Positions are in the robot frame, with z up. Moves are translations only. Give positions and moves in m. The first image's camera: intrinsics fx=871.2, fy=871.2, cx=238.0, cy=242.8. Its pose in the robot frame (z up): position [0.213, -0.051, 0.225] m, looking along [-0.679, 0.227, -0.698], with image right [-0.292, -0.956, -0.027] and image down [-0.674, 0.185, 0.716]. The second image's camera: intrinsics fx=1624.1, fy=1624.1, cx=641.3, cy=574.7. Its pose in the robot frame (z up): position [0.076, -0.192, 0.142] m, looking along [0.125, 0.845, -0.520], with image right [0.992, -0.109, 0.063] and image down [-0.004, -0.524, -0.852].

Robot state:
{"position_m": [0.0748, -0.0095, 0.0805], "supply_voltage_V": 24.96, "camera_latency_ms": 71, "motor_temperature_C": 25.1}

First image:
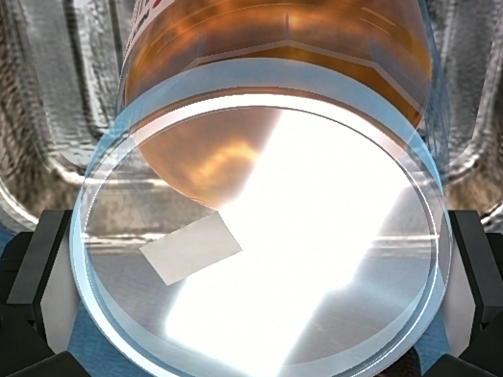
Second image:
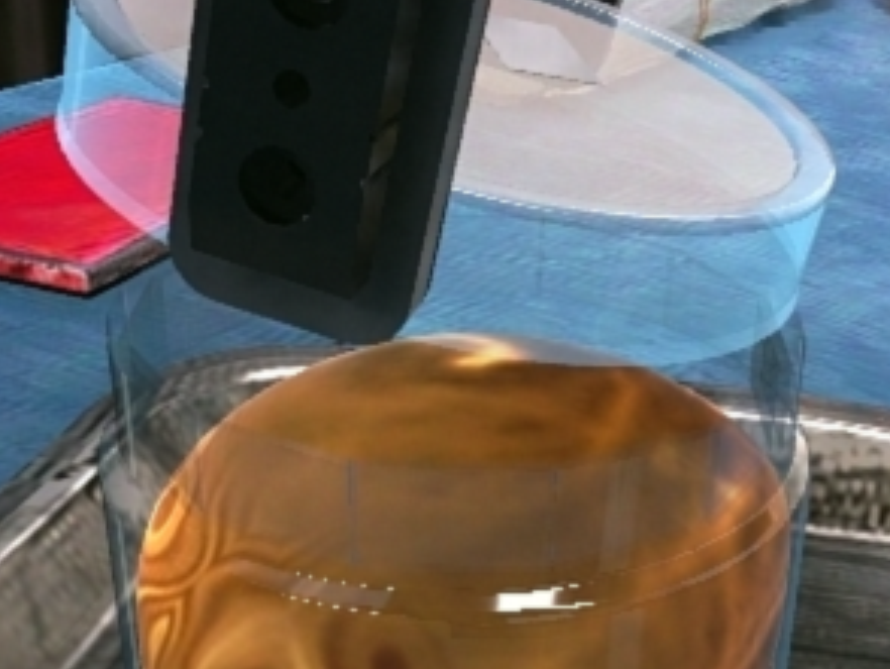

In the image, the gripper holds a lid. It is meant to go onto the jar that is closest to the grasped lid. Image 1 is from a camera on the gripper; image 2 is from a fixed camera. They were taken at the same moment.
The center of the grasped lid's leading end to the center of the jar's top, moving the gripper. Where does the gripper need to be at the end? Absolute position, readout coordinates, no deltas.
[0.0764, -0.0148, 0.0663]
